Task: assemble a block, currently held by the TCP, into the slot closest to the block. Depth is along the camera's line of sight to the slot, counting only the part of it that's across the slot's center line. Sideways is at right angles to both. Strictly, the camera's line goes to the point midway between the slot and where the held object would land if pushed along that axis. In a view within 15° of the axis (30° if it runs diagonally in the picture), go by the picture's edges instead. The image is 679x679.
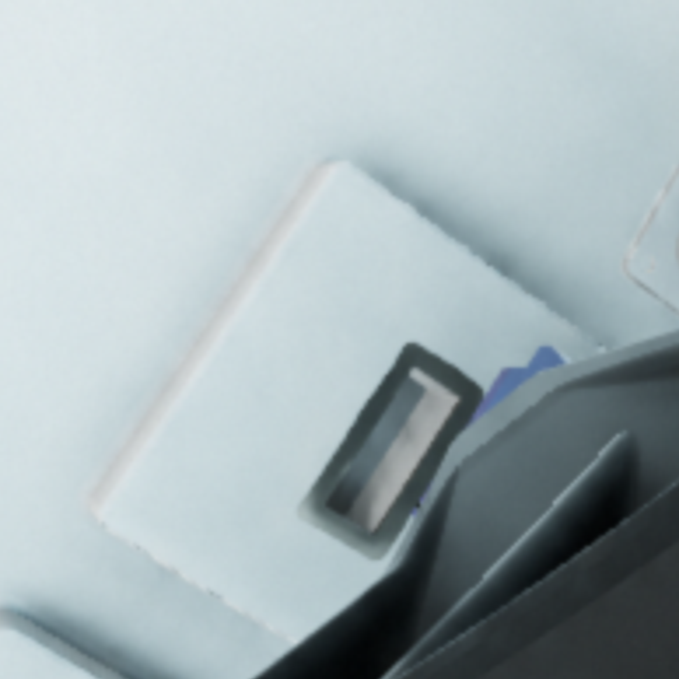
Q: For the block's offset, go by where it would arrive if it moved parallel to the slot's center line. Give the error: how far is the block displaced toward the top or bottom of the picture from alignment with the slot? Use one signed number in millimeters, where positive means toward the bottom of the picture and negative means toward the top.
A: -3.0 mm
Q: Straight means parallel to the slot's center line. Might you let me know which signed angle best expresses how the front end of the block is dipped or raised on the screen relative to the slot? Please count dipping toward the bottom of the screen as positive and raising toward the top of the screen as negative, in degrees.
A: +5.7°
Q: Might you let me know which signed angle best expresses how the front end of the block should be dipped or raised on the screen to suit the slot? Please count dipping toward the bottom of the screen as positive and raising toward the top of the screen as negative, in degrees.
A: -5.7°
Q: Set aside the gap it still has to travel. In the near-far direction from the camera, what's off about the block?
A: It's too far from the camera.
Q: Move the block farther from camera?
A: No
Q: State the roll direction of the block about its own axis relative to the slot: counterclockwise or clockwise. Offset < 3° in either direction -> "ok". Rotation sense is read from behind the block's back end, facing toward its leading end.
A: ok
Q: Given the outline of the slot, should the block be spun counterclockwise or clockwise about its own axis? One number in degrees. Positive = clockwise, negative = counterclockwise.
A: -1.6
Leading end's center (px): (481, 457)
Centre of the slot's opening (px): (394, 451)
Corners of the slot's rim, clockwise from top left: (414, 365), (463, 398), (374, 537), (322, 505)
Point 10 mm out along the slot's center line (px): (427, 465)
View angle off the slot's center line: 22.9°
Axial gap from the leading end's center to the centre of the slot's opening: 17.2 mm
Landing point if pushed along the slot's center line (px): (419, 434)
